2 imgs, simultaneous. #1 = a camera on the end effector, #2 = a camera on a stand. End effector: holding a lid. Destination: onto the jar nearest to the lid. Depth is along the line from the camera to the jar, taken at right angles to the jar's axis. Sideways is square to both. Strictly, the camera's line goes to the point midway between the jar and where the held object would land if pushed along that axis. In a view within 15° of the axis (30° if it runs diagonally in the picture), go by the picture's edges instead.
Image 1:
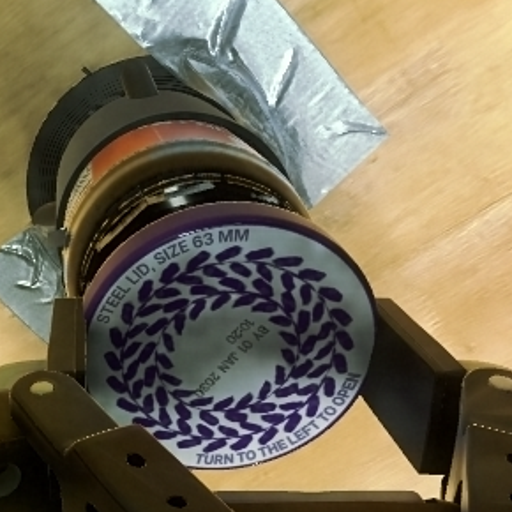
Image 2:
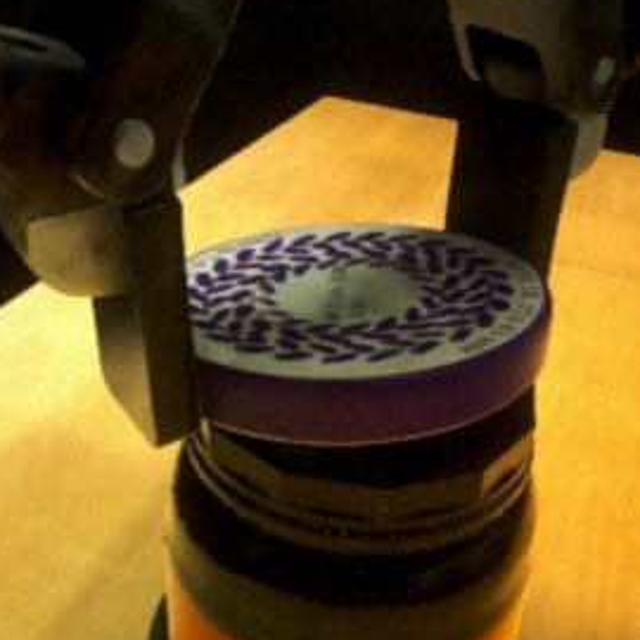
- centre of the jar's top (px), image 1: [208, 311]
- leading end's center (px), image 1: [219, 332]
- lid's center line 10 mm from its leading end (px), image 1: [228, 357]
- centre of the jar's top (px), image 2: [366, 373]
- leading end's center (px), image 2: [349, 340]
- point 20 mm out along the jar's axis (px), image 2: [376, 268]
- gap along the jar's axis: 5.4 mm
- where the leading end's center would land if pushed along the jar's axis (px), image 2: [347, 367]
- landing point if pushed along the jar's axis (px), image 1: [215, 323]
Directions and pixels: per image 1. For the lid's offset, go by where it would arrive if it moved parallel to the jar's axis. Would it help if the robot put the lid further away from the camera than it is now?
No
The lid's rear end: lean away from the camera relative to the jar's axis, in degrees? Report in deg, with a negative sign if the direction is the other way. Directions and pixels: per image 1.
8
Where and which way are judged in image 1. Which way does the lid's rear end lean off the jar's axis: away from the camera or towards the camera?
away
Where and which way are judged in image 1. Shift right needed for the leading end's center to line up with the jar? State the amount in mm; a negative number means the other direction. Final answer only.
-0.4
